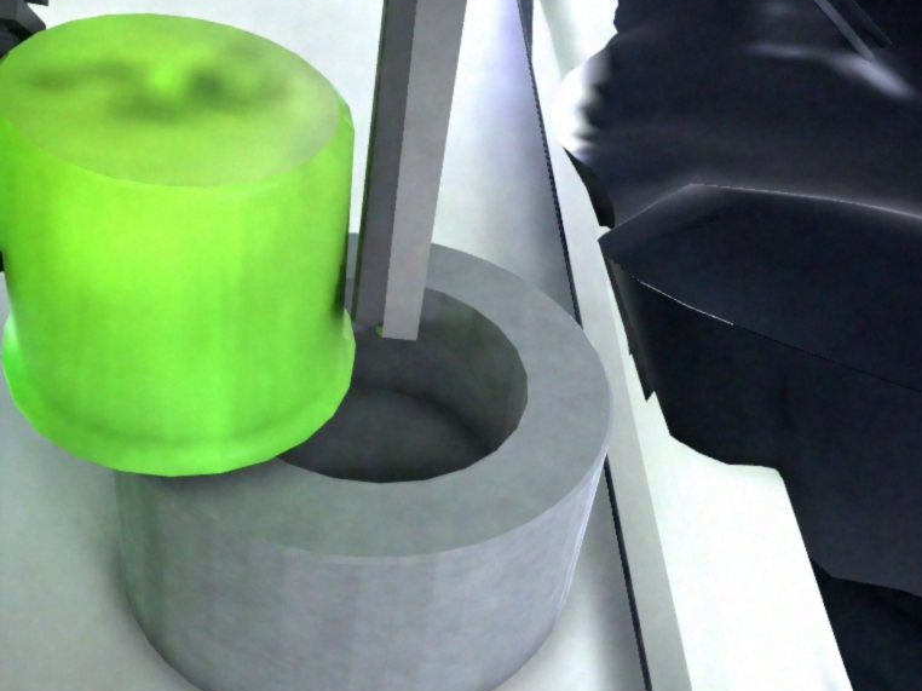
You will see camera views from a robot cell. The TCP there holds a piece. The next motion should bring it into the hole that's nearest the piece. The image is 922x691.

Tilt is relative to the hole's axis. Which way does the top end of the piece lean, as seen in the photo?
Right
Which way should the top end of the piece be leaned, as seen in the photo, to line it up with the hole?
Left
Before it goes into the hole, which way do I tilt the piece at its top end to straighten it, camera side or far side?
Far side
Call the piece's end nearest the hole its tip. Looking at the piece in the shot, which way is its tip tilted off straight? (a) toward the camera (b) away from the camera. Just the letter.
b
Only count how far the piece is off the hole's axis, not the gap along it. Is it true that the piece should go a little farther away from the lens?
Yes
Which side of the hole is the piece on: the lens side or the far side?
the lens side
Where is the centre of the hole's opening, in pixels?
(374, 370)
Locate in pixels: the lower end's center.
(186, 355)
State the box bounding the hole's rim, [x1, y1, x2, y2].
[210, 277, 527, 483]
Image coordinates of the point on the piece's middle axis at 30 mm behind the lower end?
(190, 132)
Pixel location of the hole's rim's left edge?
(208, 365)
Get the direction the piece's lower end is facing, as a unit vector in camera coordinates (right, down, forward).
[-0.25, 0.73, 0.64]
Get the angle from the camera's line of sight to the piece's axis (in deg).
46 deg
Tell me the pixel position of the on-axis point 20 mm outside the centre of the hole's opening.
(388, 234)
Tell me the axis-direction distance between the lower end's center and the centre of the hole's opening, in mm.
3.5 mm
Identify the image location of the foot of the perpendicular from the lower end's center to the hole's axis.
(376, 348)
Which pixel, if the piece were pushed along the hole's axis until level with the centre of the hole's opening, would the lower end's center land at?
(187, 378)
